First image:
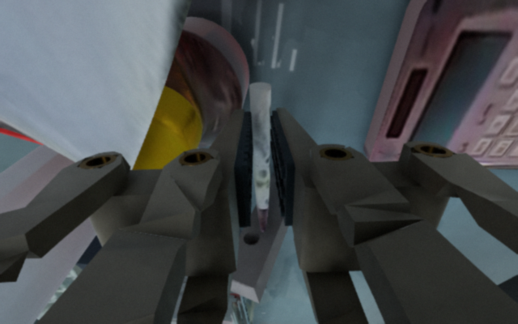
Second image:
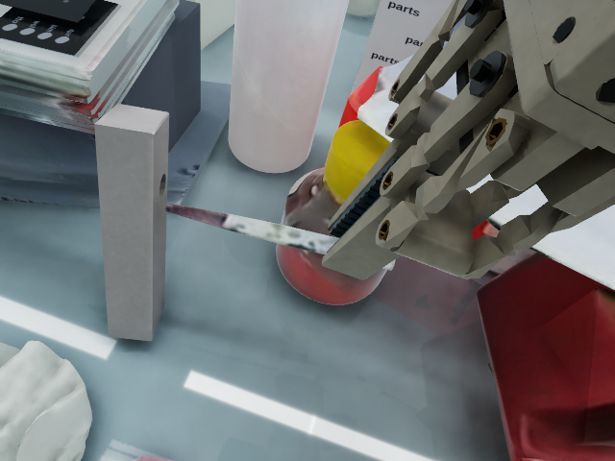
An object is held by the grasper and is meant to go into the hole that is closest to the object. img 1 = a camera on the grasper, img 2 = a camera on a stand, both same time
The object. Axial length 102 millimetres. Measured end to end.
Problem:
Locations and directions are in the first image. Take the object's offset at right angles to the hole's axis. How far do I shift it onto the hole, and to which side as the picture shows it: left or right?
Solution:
9.2 mm to the left
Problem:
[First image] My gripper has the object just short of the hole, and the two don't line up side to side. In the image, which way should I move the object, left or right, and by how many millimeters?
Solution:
Left, 9.2 mm
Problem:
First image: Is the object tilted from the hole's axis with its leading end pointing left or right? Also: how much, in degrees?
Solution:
6 degrees left
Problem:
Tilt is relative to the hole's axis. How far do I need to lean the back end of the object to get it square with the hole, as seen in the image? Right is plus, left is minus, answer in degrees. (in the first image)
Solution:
-6°
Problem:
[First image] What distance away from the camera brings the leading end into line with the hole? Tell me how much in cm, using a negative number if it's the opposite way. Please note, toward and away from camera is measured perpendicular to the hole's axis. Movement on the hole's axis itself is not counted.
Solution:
-0.13
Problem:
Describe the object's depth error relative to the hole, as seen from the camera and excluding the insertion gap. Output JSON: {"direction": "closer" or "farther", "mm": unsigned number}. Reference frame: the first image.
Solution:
{"direction": "farther", "mm": 1.3}
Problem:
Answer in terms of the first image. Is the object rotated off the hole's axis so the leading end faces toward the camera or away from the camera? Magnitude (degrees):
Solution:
2 degrees away
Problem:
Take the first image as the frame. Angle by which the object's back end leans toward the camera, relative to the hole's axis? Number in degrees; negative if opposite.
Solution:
2
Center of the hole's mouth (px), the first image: x=251, y=238
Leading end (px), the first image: x=263, y=230
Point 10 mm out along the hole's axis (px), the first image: x=249, y=229
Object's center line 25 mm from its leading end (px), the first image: x=262, y=206
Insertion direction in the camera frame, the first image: [0.14, 0.77, 0.62]
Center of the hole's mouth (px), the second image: x=162, y=185
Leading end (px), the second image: x=167, y=207
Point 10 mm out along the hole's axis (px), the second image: x=185, y=189
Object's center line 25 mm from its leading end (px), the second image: x=223, y=220
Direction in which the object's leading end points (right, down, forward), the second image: [-0.97, -0.23, -0.05]
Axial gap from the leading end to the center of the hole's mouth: 0.35 cm
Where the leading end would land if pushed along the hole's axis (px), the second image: x=158, y=206
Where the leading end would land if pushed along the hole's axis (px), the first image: x=263, y=232
